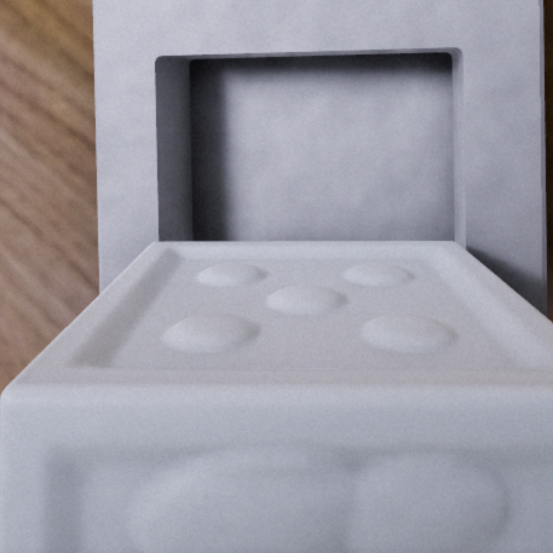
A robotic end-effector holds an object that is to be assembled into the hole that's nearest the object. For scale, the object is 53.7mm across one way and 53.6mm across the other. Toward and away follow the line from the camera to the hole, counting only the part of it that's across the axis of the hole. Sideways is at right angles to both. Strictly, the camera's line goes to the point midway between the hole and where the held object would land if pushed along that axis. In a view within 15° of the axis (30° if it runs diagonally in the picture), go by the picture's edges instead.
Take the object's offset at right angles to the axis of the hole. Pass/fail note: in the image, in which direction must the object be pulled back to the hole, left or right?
Left
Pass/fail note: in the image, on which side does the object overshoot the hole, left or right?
Right
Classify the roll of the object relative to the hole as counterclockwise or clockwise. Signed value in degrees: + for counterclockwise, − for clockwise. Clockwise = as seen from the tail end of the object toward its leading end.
-1
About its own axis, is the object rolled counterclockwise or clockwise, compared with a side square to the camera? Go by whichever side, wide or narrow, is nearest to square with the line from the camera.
clockwise
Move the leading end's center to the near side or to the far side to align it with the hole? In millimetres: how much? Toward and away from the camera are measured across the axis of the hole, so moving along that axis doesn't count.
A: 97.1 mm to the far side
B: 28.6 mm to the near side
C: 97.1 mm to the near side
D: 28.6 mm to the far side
B
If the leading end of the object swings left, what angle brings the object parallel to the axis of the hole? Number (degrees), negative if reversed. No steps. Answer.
-8
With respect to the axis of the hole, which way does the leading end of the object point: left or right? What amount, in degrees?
left, 8°
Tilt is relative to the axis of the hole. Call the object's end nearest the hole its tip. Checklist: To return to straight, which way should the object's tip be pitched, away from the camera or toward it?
The tip should be pitched 6° toward the camera.
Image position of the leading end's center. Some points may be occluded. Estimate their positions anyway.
(304, 396)
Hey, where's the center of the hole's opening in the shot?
(303, 207)
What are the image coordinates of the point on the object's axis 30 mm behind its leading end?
(310, 520)
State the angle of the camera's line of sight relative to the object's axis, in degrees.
26°
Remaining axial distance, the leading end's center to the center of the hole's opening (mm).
7.2 mm
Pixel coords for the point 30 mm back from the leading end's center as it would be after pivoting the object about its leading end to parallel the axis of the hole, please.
(267, 528)
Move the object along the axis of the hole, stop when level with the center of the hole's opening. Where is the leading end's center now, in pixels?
(310, 375)
